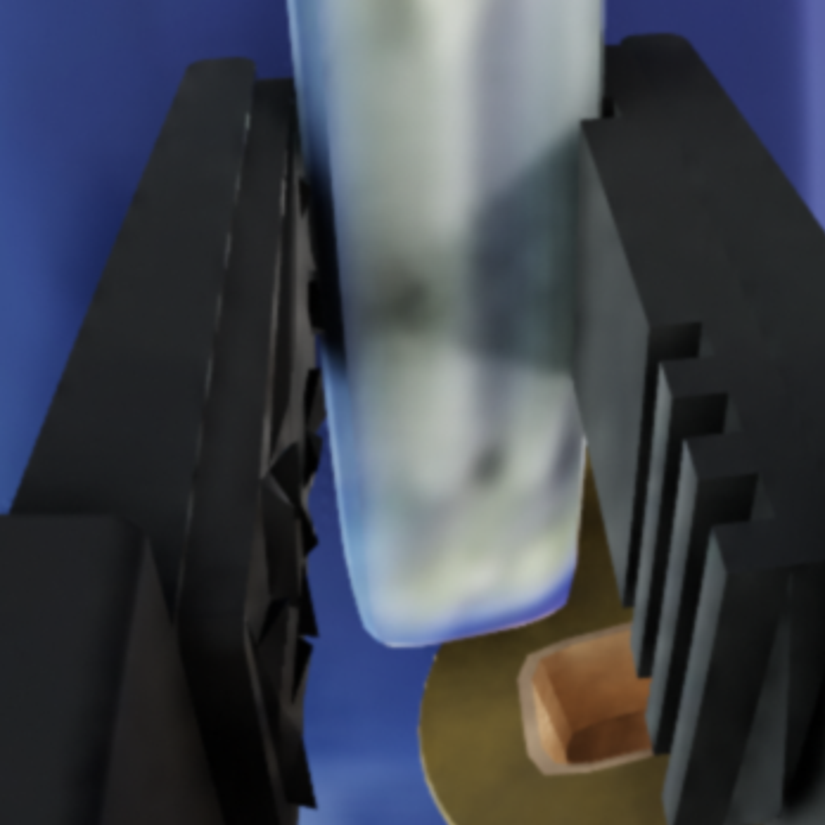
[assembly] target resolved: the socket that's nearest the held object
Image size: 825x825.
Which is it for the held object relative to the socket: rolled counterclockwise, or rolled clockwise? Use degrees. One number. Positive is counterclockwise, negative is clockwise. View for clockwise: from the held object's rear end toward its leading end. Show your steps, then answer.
Across its leading end, its midline runs from [365, 617] to [552, 580]
Matched to the socket, that would run from [364, 606] to [555, 591]
So it's rolled about 9° counterclockwise
So: 9
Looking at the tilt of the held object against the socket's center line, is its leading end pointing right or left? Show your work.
Leading end at [460, 600]
30 mm back along its center line: [447, 240]
If it were straight, that would be at [306, 272]
The difference has a component of 142.6 px right
At about 18.97 px/mm, that's 142.6 / 18.97 = 7.5 mm
Its rear end leans asin(7.5 / 30) = 14° that way, so its leading end points left
So: left
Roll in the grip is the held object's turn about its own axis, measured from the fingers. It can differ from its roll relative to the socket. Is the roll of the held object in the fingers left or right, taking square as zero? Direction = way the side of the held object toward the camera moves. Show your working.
Across its leading end, its midline runs from [365, 617] to [552, 580]
Square in the fingers, that would run from [364, 605] to [555, 592]
So it's rolled about 9° right
So: right
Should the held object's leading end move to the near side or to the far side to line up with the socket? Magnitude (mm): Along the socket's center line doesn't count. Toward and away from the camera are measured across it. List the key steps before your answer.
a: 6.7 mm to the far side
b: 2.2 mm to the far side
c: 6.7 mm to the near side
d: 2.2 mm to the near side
Leading end at [460, 600], socket at [646, 685]
Gap along the axis ≈ 8.7 mm
Pushed straight in, it lands at [492, 666]
Its miss has a component of 75.4 px to the far side
Scale that way ≈ 11.31 px/mm
Offset = 75.4 / 11.31 = 6.7 mm
So: c
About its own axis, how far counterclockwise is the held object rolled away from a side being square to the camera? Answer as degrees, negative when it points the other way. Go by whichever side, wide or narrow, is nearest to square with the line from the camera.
12
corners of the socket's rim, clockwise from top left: [527, 656], [738, 598], [773, 713], [545, 773]
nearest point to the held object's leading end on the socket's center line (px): [624, 618]
